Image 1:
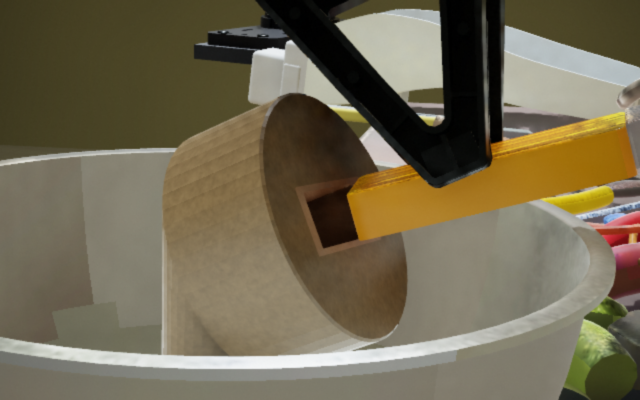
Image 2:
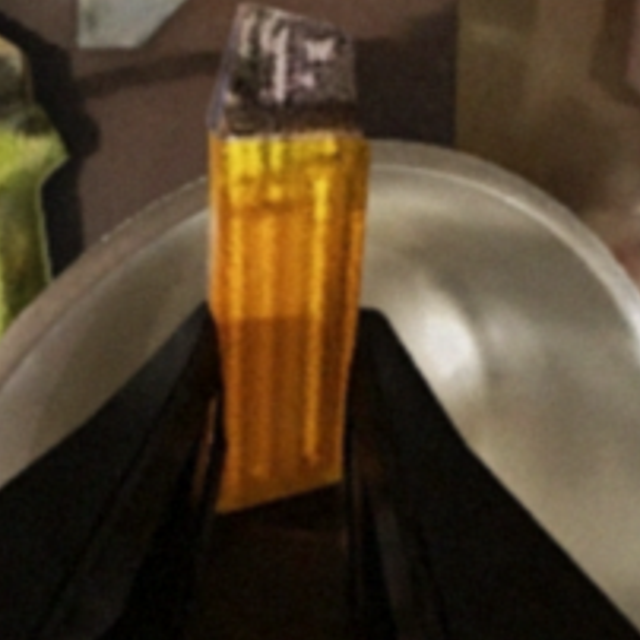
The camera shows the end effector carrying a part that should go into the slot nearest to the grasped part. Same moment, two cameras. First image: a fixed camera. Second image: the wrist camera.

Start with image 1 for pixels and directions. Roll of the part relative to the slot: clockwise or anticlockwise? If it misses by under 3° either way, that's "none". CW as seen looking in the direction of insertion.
Anticlockwise
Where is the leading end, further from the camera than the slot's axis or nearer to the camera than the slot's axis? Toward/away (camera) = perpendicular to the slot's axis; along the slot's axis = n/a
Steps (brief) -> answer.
Image 1: leading end at (356, 207), slot at (339, 214)
Image 2: leading end at (270, 474), slot at (283, 487)
Let g be the gap along the axis, d the offset away from image 1's camera, and s the offset downward in image 1
s ≈ 0.0 mm
In image 1 it looks 4.1 mm out along the axis: 0.89 g + 0.45 d = 4.1
In image 2 it looks -2.9 mm across the axis (right is positive): -0.87 d - 0.49 s = -2.9
Solving: g = 2.9 mm, d = 3.3 mm
Final answer: Further
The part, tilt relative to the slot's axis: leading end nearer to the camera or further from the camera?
Nearer
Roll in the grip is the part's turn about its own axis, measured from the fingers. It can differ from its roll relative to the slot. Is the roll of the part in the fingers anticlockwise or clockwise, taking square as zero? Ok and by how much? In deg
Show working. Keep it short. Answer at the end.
Across its leading end, its midline runs from (350, 185) to (362, 230)
Square in the fingers, that would run from (352, 185) to (361, 230)
So it's rolled about 19° anticlockwise
Final answer: Anticlockwise, 19°
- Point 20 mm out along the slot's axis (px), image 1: (414, 184)
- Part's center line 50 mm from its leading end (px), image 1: (571, 157)
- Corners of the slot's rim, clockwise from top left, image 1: (303, 192), (355, 182), (374, 234), (323, 248)
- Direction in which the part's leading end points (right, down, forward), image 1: [-0.94, 0.22, 0.26]
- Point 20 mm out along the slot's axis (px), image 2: (318, 403)
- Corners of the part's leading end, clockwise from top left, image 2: (203, 460), (319, 438), (340, 488), (211, 517)
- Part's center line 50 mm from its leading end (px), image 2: (294, 208)
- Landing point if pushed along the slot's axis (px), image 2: (265, 486)
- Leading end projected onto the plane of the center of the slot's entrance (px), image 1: (346, 212)
